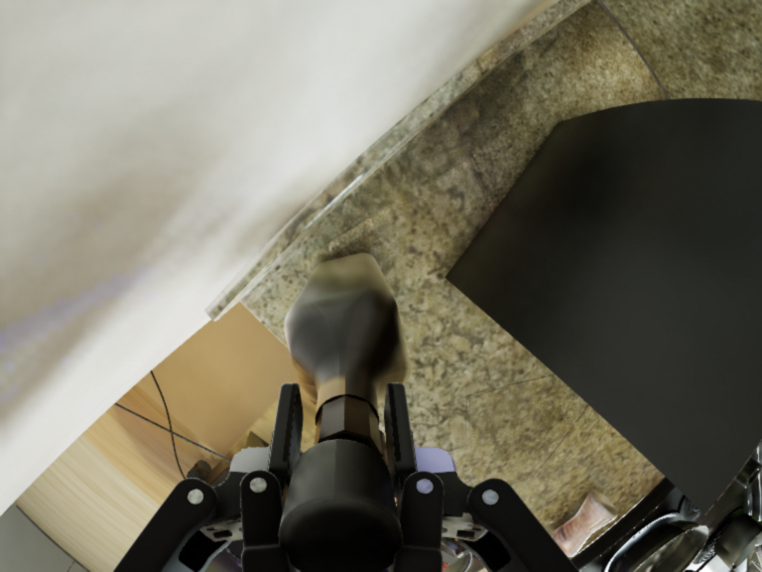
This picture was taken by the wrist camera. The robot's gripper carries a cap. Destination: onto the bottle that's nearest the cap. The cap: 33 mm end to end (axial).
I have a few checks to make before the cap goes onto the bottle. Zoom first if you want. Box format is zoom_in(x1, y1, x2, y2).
zoom_in(210, 352, 430, 572)
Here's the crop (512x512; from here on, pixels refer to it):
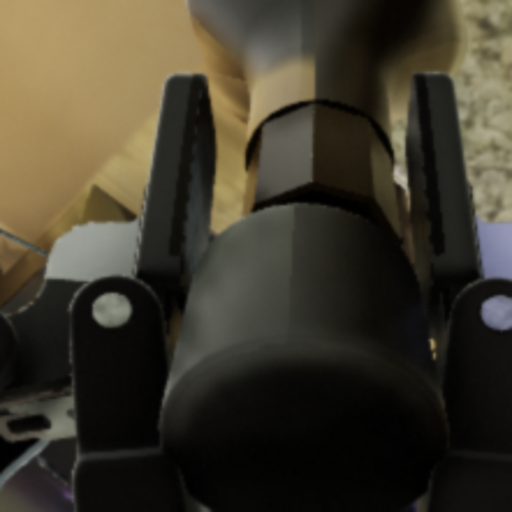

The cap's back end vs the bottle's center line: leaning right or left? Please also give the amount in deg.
right, 0.2 deg

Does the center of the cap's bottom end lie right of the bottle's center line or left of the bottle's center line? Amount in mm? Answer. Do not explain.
left, 1.8 mm

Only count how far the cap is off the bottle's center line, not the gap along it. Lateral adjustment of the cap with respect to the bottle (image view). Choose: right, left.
Right

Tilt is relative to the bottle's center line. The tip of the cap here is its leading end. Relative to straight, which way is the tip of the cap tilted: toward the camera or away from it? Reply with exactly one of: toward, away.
away

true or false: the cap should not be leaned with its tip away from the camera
true

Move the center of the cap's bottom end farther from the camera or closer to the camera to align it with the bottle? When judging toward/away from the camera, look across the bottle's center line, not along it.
farther
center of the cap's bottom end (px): (305, 295)
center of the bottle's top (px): (318, 247)
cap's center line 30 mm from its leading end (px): (304, 437)
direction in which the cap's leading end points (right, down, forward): [-0.09, -0.06, 0.99]
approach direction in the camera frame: [-0.07, -0.20, 0.98]
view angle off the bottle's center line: 37.7 deg
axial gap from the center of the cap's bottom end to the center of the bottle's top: 16.4 mm
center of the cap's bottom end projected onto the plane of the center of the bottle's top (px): (307, 227)
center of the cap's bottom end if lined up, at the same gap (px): (318, 316)
